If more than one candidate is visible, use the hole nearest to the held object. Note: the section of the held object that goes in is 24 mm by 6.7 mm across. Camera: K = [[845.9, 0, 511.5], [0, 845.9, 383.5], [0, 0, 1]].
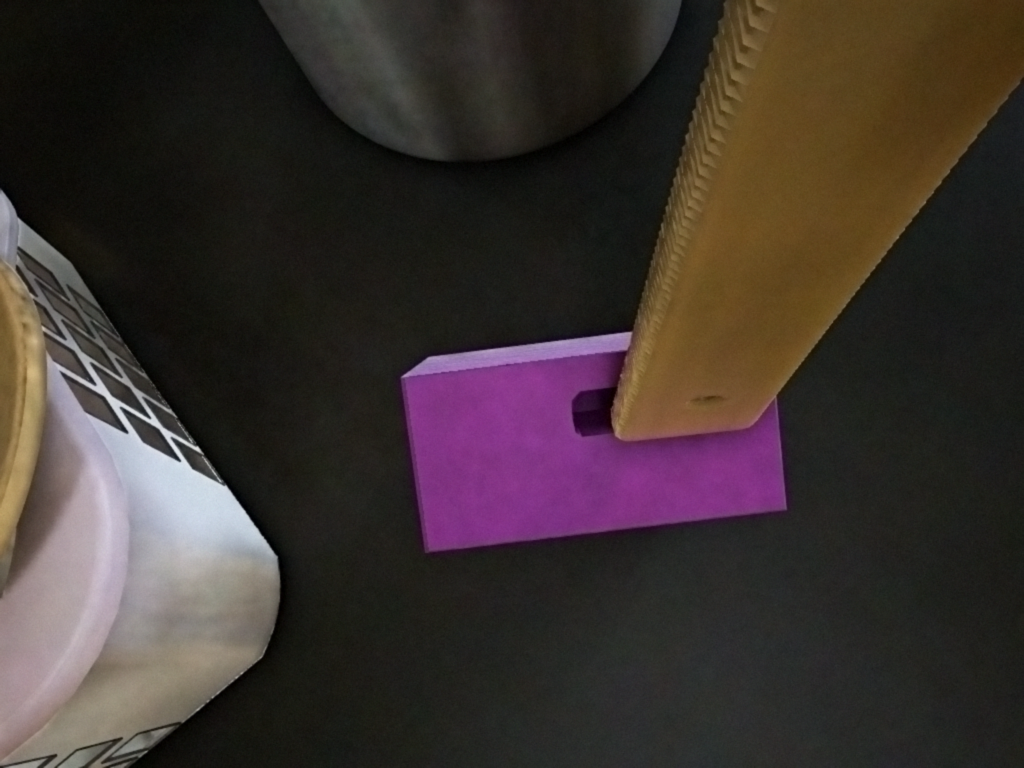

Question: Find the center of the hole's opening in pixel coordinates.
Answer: x=644, y=406

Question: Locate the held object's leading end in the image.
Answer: x=681, y=419

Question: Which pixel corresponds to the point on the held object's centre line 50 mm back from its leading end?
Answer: x=739, y=307

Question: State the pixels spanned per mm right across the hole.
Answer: 5.8

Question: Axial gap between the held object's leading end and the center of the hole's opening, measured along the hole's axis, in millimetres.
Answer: Can't tell exactly from nearly end-on: about 0 to 6 mm. A look from the side would help.

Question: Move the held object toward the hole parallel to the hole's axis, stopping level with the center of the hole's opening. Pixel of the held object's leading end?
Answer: x=677, y=416

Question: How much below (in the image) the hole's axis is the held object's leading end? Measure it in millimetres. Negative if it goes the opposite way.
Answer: 1.8

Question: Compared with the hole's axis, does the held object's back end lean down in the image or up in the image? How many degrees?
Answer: Up, 24°

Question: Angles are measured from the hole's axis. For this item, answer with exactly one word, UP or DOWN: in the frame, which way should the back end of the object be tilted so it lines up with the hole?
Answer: DOWN

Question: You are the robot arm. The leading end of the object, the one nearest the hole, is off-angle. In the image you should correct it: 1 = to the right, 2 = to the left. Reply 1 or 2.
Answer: 2

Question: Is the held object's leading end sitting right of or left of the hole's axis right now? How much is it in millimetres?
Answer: Right, 5.8 mm

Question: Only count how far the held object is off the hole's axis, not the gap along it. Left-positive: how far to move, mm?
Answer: 5.8 mm
